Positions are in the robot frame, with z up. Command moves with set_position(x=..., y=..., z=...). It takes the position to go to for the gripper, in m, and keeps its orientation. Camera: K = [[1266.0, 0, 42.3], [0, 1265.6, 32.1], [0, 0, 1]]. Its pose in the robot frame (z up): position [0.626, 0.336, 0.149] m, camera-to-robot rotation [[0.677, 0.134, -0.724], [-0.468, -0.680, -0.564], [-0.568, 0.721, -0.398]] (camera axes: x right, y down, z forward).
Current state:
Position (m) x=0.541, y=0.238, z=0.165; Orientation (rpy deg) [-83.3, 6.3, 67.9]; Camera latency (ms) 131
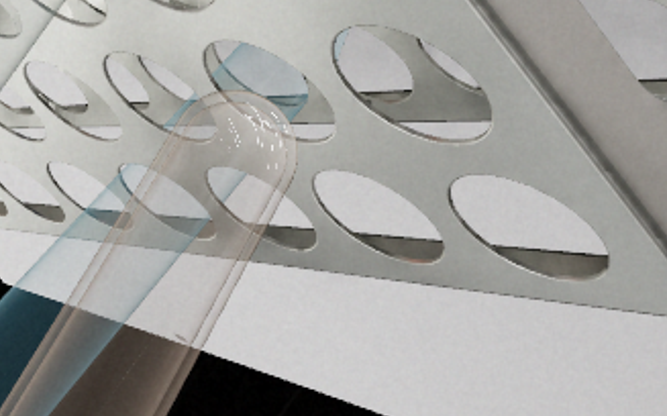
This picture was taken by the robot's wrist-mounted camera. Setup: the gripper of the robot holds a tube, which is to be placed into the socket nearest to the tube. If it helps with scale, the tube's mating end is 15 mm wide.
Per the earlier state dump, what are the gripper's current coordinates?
x=0.541, y=0.238, z=0.165

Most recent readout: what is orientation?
[-83.3, 6.3, 67.9]

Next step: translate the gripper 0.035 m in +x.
set_position(x=0.576, y=0.238, z=0.165)

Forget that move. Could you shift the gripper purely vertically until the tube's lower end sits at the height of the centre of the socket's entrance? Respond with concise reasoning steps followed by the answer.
Now at x=0.541, y=0.238, z=0.165
Move by x=0.000, y=0.000, z=-0.003
x: 0.541 + 0.000 = 0.541
y: 0.238 + 0.000 = 0.238
z: 0.165 - 0.003 = 0.162
So: set_position(x=0.541, y=0.238, z=0.162)
